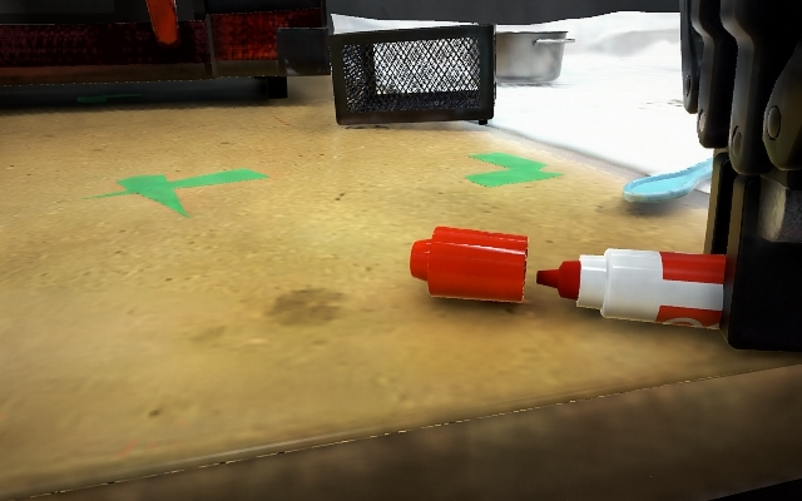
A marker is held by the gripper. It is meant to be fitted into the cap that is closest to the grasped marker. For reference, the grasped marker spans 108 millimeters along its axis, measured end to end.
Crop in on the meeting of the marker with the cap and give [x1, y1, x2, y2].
[490, 170, 700, 380]
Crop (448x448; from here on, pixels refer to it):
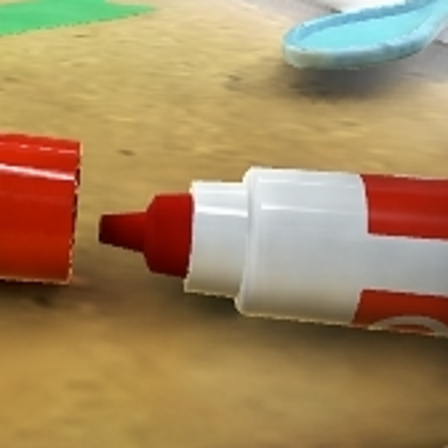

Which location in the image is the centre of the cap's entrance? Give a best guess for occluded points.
(75, 212)

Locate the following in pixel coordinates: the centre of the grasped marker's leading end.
(99, 228)

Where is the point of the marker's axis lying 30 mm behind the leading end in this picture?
(377, 251)

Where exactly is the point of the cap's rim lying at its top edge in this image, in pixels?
(80, 153)

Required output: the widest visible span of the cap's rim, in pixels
118 px

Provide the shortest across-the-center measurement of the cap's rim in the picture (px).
3 px

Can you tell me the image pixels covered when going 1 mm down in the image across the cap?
8.7

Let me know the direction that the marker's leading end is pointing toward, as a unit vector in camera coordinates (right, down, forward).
[-0.97, -0.07, 0.23]

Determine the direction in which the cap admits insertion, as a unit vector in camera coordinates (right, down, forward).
[-0.97, -0.09, 0.23]

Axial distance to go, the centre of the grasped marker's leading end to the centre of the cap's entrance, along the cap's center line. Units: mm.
2.8 mm

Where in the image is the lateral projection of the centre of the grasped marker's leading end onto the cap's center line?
(100, 214)

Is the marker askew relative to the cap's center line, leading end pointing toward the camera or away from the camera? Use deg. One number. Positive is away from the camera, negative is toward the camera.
0
